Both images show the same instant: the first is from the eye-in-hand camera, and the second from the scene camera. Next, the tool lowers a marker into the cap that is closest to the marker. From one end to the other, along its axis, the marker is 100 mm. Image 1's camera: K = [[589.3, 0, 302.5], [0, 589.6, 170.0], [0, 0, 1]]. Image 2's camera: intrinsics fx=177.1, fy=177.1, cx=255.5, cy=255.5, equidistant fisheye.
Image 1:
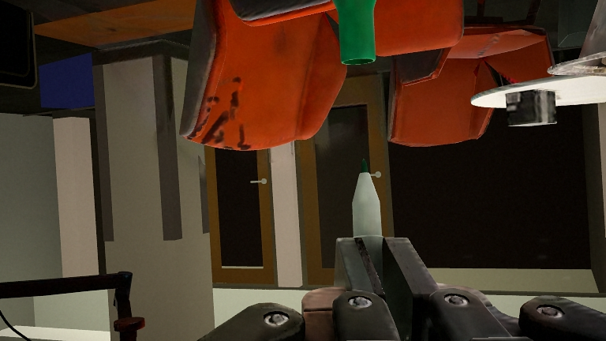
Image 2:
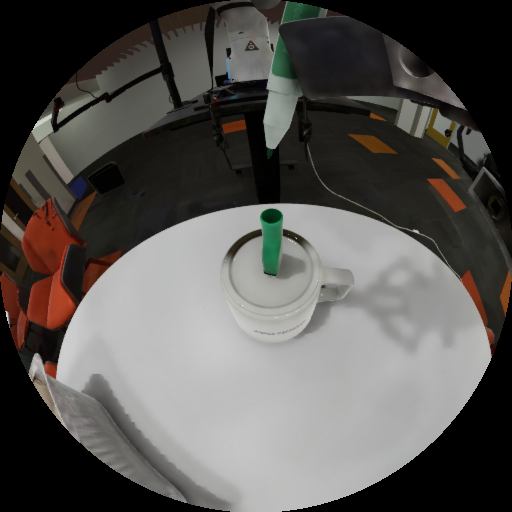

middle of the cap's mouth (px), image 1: [358, 61]
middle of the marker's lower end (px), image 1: [363, 157]
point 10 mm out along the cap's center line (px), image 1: [359, 94]
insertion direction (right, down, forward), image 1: [-0.05, -1.00, 0.00]
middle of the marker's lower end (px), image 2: [268, 159]
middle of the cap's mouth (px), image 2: [271, 215]
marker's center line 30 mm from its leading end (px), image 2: [287, 77]
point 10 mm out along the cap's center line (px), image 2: [270, 199]
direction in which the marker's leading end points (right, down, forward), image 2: [-0.15, 0.50, 0.85]
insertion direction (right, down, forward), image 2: [0.10, 0.51, 0.85]
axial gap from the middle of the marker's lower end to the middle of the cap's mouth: 29.7 mm
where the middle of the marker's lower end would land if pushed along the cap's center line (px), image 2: [271, 215]
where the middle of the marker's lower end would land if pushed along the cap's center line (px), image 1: [358, 61]

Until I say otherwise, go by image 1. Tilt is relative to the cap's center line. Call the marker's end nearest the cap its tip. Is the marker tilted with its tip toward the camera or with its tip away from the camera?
It's tilted 15° with its tip away from the camera.

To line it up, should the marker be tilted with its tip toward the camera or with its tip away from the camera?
Tilt it 15° with its tip toward the camera.

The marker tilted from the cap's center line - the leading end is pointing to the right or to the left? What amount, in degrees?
0°

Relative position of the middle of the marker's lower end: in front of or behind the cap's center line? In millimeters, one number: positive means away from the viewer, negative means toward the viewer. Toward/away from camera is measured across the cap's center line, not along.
-0.1
